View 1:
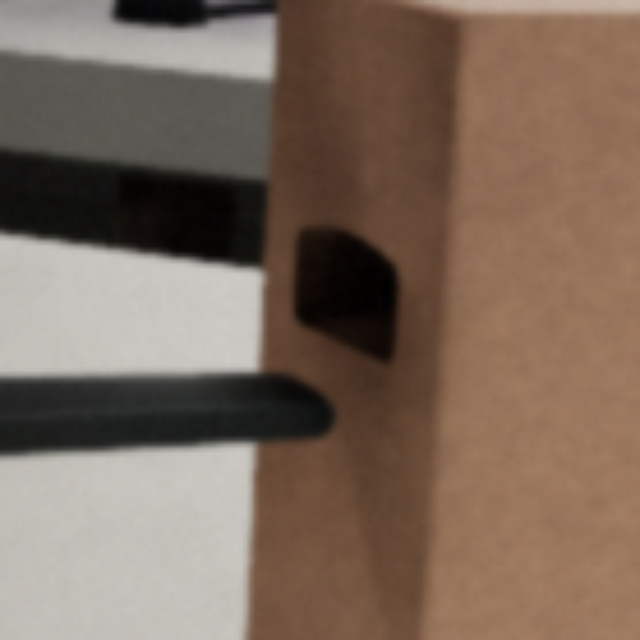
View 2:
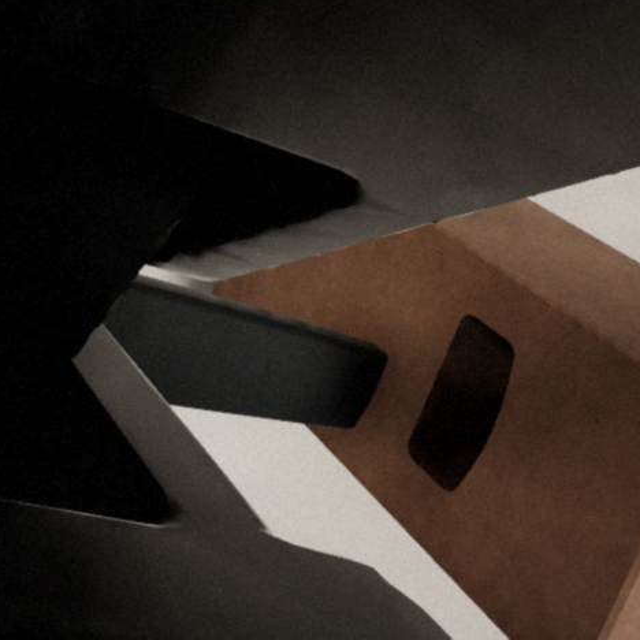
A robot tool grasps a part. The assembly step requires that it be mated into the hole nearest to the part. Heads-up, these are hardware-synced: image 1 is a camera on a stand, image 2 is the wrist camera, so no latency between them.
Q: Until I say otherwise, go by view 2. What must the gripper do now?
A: Tilt the part's tail end 3 deg down in the image and 4 deg farther from the camera, pivoting on its leading end. Move the part 9.6 mm closer to the camera. Then push it straight in.
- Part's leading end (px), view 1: [316, 403]
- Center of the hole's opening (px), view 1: [344, 287]
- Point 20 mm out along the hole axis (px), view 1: [130, 303]
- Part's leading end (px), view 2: [370, 388]
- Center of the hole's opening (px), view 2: [462, 405]
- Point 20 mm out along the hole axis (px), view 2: [308, 382]
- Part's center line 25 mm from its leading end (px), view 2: [187, 350]
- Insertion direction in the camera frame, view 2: [0.86, 0.21, 0.46]
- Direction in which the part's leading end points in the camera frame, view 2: [0.82, 0.26, 0.52]
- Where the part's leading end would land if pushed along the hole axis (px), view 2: [400, 393]
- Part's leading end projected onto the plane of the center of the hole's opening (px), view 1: [360, 398]
